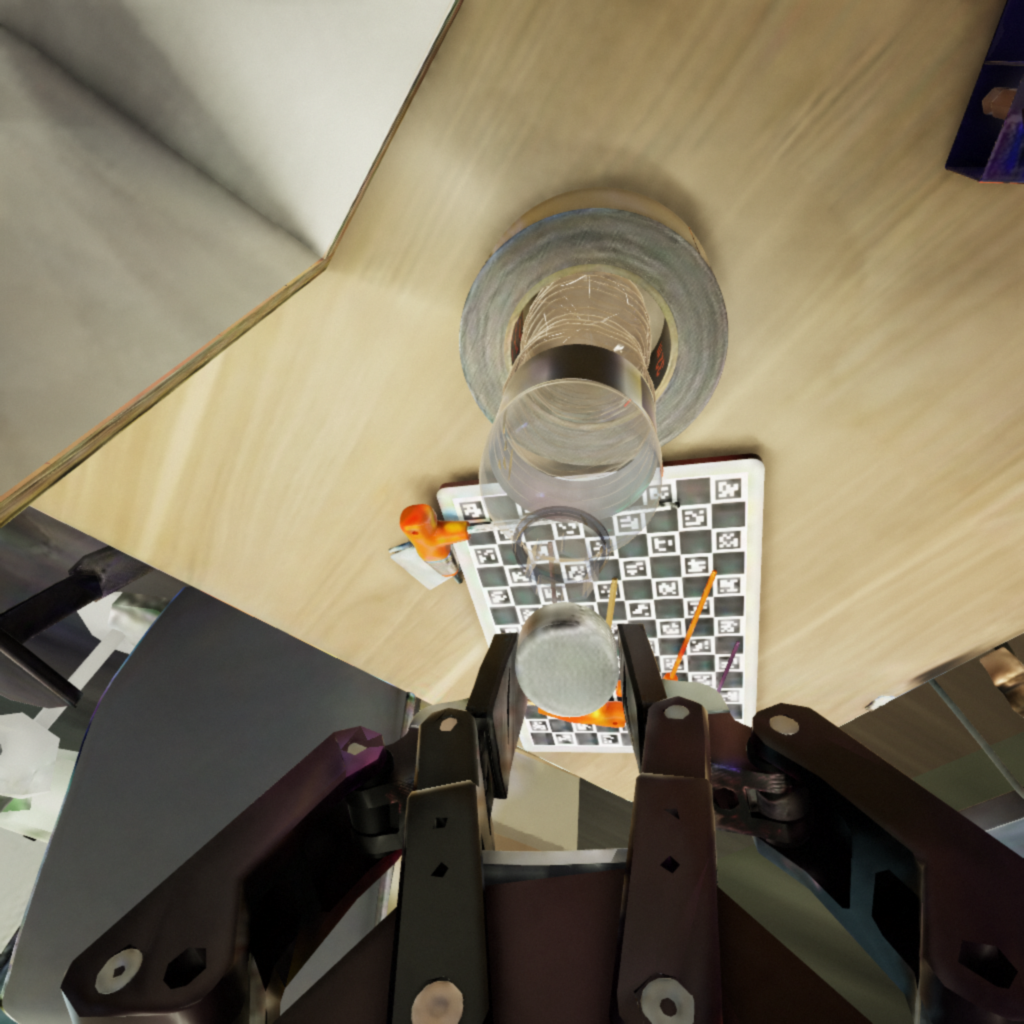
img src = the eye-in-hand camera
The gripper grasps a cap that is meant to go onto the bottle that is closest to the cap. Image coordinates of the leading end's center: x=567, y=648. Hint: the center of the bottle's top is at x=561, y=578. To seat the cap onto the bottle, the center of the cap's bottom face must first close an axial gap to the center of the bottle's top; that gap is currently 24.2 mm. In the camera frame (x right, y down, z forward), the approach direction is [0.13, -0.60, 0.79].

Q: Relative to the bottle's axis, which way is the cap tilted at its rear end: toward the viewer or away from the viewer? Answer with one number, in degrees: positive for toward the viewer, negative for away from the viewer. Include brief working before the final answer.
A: If it were straight, the cap would be seen about 49° from end-on
It's seen about 28° from end-on
Its rear end leans 49 - 28 = 21° toward the viewer, so its leading end points away from the viewer
Answer: +21
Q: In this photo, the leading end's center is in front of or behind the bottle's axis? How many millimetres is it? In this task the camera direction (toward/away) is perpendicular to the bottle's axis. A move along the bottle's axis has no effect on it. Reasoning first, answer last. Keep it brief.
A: Leading end at x=567, y=648, bottle at x=561, y=578
Gap along the axis ≈ 24.2 mm
Pushed straight on, it lands at x=572, y=584
Its miss has a component of 5.4 px away from the viewer
Scale that way ≈ 2.5 px/mm
Offset = 5.4 / 2.5 = 2.2 mm
Answer: Behind, 2.2 mm
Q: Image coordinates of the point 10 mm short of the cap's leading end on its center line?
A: x=565, y=667
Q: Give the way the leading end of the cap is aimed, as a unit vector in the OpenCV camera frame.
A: [0.12, -0.27, 0.96]
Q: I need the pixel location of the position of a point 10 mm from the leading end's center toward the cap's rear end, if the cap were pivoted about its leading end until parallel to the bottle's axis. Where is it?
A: x=564, y=679
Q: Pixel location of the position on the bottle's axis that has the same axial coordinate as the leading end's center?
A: x=555, y=641
